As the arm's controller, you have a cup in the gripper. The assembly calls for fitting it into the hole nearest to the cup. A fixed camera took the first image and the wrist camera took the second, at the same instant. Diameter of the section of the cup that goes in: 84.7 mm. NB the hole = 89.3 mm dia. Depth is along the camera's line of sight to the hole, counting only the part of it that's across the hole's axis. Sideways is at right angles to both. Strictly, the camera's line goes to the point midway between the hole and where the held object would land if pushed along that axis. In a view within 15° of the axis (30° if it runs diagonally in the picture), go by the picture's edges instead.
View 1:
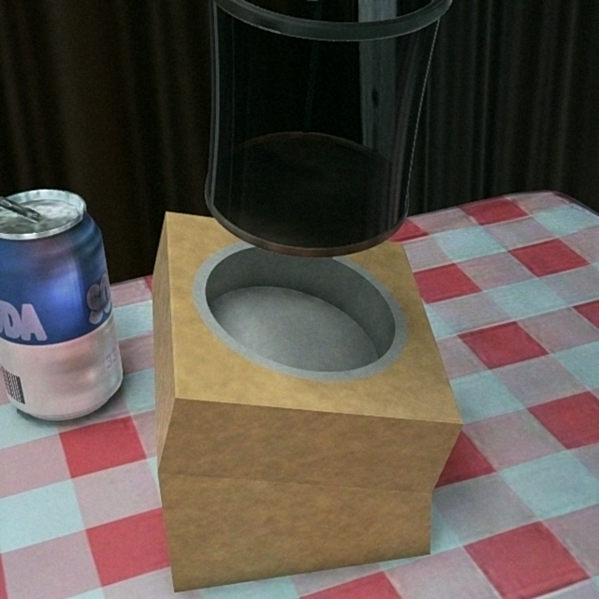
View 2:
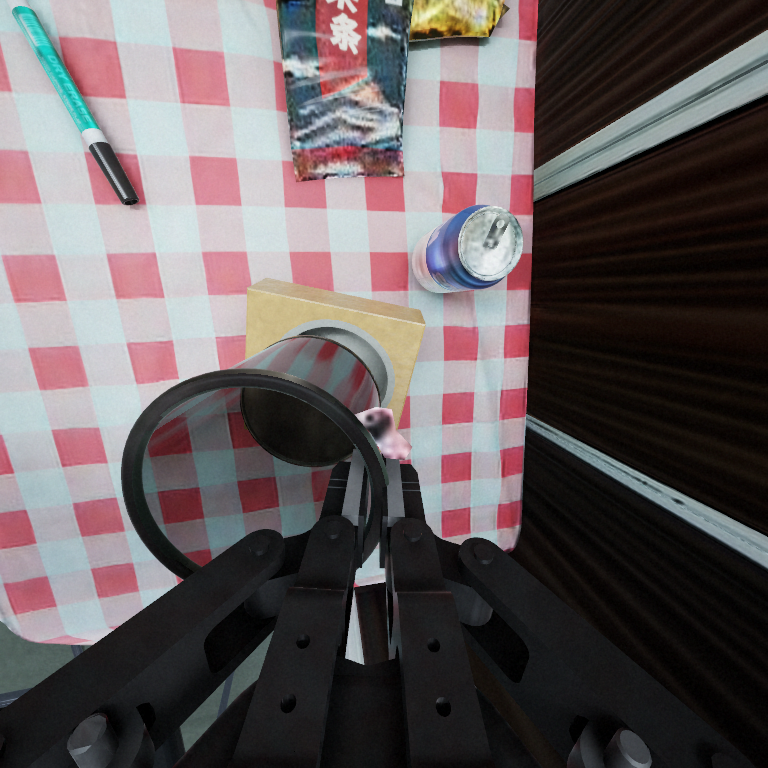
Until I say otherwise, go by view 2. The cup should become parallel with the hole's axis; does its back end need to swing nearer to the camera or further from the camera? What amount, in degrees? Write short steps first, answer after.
Leading end at (311, 403)
50 mm back along its center line: (289, 439)
If it were straight, that would be at (291, 456)
The difference has a component of 14.1 px nearer to the camera
At about 1.67 px/mm, that's 14.1 / 1.67 = 8.4 mm
Its back end leans asin(8.4 / 50) = 10° that way, so its leading end points further from the camera
So: 10° further

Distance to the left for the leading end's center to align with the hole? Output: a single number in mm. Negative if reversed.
-7.7

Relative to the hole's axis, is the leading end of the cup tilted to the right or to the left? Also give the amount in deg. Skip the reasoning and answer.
4° right

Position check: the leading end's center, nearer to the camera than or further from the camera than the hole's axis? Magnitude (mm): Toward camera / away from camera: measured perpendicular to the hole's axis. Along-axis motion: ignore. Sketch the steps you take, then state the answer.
View 2: leading end at (311, 403), hole at (331, 381)
View 1: leading end at (307, 194), hole at (301, 304)
Let g be the gap along the axis, d the offset away from view 2's camera, and s the offset to the right in view 2
s ≈ -7.7 mm
In view 2 it looks 16.9 mm out along the axis: 0.46 g + 0.89 d + 0.03 s = 16.9
In view 1 it looks 43.9 mm out along the axis: 0.81 g + 0.08 d + 0.58 s = 43.9
Solving: g = 60.9 mm, d = -12.2 mm
So: 12.2 mm nearer

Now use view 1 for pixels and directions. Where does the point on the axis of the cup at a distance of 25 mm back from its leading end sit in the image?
(311, 142)

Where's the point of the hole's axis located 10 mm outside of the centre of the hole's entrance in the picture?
(307, 287)

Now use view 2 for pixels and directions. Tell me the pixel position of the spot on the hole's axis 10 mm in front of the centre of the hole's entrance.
(329, 386)

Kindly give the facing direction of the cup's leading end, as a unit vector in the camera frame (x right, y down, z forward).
[0.00, -0.28, 0.96]

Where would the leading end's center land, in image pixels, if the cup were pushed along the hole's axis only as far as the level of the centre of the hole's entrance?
(327, 364)

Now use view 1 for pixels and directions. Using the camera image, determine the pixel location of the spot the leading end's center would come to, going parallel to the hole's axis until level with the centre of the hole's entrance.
(273, 308)

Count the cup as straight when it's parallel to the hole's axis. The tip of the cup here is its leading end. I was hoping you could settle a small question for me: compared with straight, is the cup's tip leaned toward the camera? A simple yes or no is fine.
No

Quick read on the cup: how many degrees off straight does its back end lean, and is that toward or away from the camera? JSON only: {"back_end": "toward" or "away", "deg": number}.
{"back_end": "toward", "deg": 5}

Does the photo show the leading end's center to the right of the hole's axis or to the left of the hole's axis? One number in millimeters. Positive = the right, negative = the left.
-11.5

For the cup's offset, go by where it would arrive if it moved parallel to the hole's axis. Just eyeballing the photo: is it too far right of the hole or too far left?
It's too far left.
